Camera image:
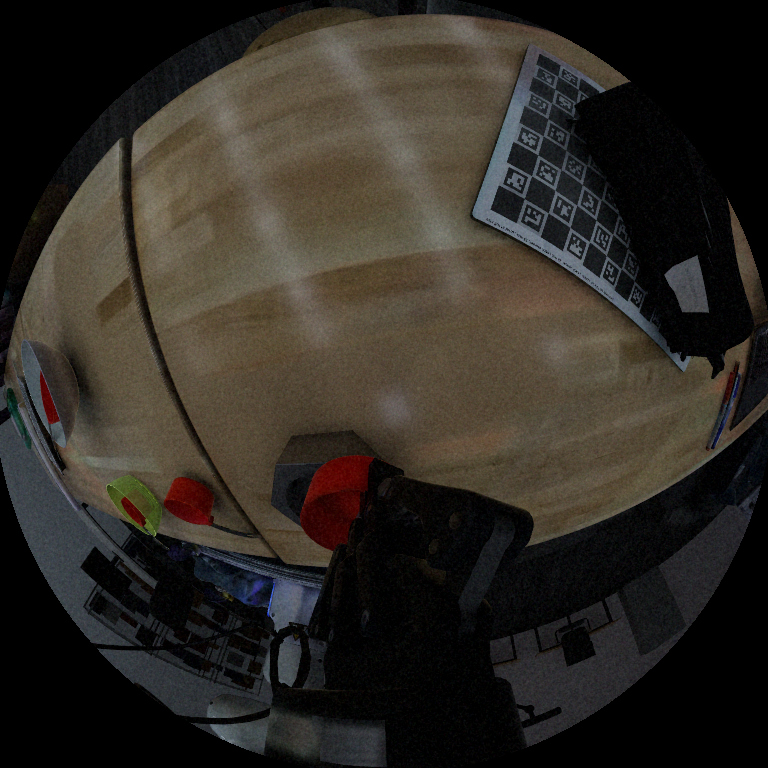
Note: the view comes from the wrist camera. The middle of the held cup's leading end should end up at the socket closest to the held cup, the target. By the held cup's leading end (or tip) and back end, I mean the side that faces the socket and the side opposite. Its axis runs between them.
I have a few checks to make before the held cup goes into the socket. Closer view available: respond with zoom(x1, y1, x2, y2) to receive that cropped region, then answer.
zoom(250, 290, 520, 560)
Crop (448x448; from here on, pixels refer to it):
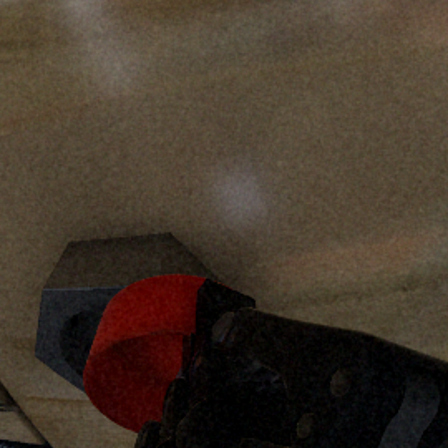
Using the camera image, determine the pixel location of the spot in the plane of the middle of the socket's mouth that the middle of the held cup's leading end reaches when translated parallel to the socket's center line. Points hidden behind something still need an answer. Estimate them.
(182, 325)
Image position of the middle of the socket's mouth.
(128, 359)
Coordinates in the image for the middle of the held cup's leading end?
(181, 332)
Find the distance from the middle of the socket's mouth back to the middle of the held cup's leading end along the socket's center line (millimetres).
4.2
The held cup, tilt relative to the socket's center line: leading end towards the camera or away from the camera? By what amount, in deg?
2.3 deg away
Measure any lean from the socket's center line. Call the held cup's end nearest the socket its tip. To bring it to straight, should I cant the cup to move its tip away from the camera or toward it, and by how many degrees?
Tip toward the camera, 2.3°
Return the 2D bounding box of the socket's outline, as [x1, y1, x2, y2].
[59, 307, 200, 400]
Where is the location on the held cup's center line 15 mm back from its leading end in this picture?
(179, 357)
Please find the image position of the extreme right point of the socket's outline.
(199, 375)
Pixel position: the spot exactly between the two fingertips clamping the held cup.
(220, 303)
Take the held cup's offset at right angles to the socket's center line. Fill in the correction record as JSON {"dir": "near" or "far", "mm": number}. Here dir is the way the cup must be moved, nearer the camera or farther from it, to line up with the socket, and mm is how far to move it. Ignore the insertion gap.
{"dir": "far", "mm": 34.0}
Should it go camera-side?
No.
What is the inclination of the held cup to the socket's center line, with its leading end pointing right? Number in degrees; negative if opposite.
-4.1
